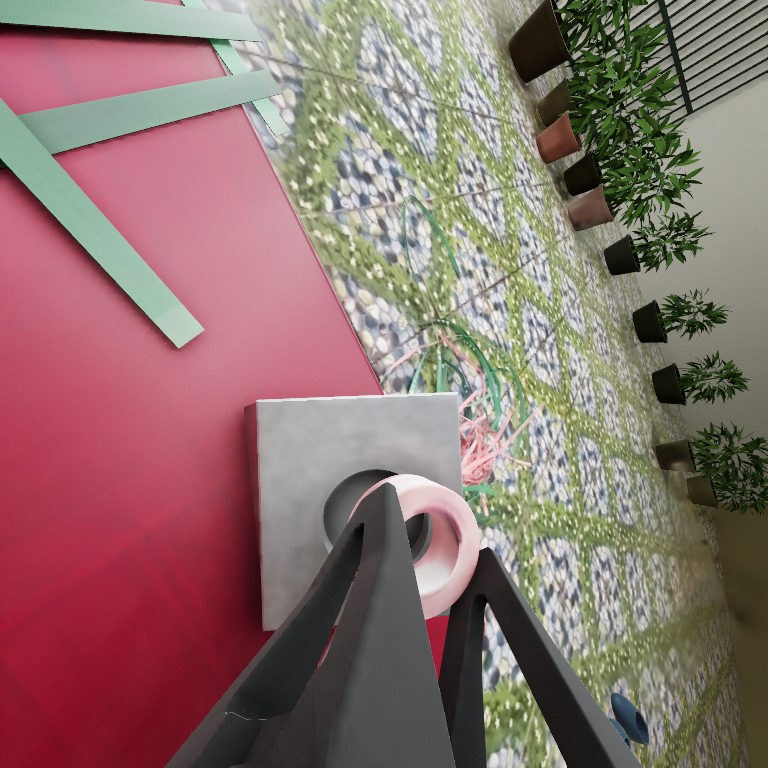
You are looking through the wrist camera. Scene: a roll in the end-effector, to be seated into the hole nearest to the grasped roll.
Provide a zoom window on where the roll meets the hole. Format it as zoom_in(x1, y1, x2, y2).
zoom_in(270, 370, 560, 660)
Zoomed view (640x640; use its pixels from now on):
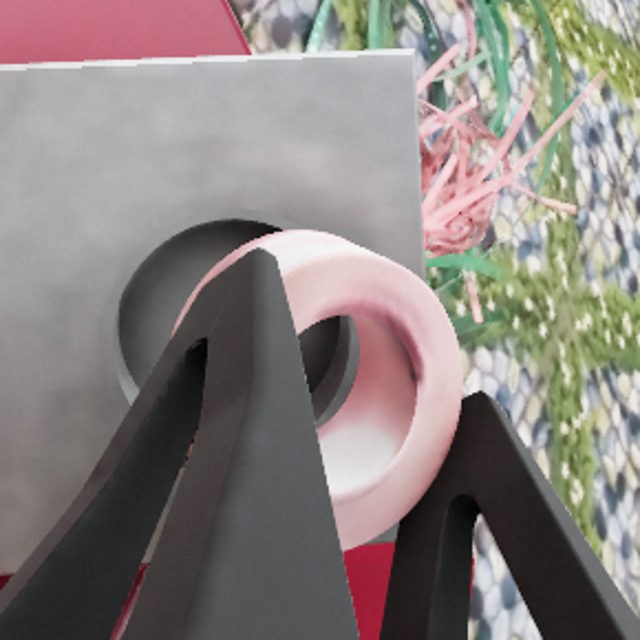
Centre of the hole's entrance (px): (232, 338)
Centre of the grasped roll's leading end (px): (290, 361)
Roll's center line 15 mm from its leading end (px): (330, 395)
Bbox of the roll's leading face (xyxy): [164, 230, 403, 496]
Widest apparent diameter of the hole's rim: 242 px
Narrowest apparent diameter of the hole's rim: 234 px
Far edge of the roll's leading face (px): (316, 485)
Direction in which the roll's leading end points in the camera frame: [-0.36, 0.03, 0.93]
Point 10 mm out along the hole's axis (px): (235, 357)
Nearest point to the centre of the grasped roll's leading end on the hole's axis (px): (238, 380)
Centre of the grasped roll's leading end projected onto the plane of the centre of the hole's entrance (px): (278, 322)

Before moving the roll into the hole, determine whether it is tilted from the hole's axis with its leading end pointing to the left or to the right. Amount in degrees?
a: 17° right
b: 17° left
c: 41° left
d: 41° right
b

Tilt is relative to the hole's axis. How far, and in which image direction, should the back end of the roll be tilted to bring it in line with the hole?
17° to the left

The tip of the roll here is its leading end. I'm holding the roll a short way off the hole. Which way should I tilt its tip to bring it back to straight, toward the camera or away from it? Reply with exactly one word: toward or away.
away

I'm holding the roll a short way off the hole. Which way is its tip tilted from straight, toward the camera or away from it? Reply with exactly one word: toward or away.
toward

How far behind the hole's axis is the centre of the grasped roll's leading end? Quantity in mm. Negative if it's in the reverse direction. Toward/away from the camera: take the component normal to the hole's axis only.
-0.9

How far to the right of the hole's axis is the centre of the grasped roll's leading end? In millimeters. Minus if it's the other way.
9.3

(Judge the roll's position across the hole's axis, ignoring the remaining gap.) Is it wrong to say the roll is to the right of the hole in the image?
No
